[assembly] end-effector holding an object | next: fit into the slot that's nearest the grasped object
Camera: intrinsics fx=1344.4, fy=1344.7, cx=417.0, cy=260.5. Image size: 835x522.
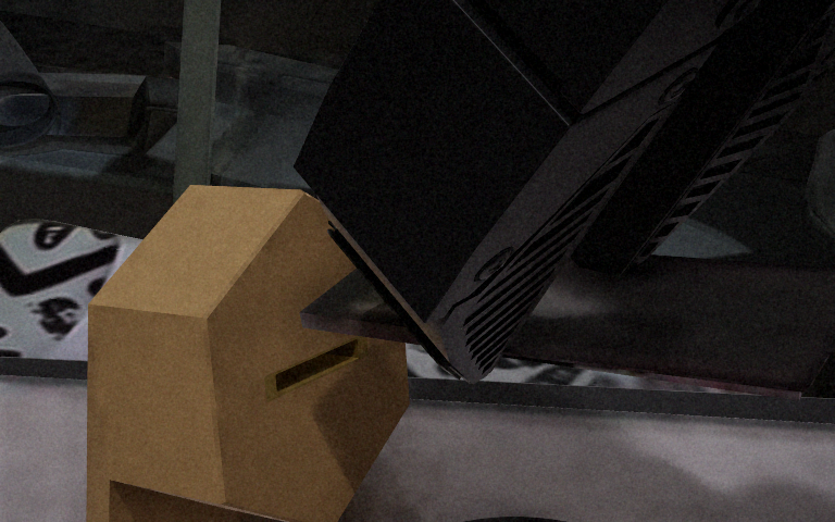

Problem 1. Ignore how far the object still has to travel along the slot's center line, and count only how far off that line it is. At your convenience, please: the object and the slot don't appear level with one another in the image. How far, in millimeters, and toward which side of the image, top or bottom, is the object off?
Toward the top, 13.1 mm

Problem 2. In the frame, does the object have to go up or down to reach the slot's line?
It has to go down in the frame.

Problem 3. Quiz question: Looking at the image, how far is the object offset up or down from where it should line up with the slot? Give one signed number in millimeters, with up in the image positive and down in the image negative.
+13.1 mm

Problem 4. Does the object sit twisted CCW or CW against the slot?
It sits twisted 11° CCW.

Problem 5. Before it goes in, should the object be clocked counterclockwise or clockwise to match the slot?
clockwise

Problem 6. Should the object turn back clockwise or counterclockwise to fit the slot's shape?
clockwise

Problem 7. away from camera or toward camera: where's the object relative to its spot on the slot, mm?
toward camera, 9.1 mm

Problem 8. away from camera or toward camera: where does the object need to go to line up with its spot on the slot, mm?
away from camera, 9.1 mm
